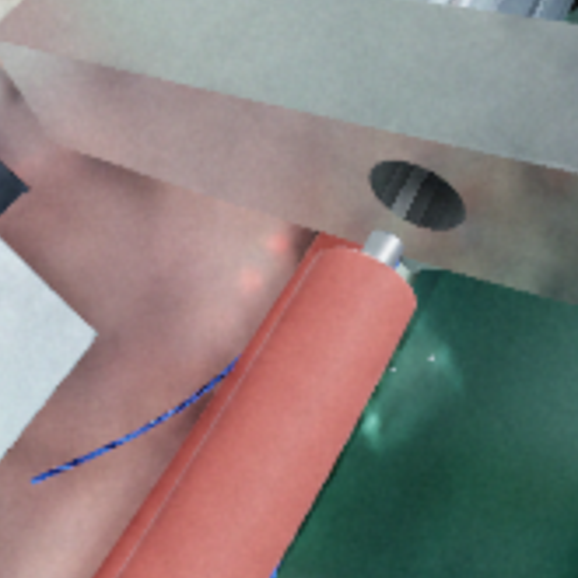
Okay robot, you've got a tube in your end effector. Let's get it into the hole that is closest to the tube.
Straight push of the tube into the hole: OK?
No. Move the tube 3.2 mm away from the camera. Then push it straight in.
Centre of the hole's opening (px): (416, 196)
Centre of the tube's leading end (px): (388, 239)
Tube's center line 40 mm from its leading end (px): (237, 506)
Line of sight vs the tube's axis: 62°
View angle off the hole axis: 58°
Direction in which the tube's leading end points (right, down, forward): [0.45, -0.68, 0.58]
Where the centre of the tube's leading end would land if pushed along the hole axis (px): (419, 184)
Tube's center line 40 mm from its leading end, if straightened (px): (233, 504)
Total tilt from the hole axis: 1°
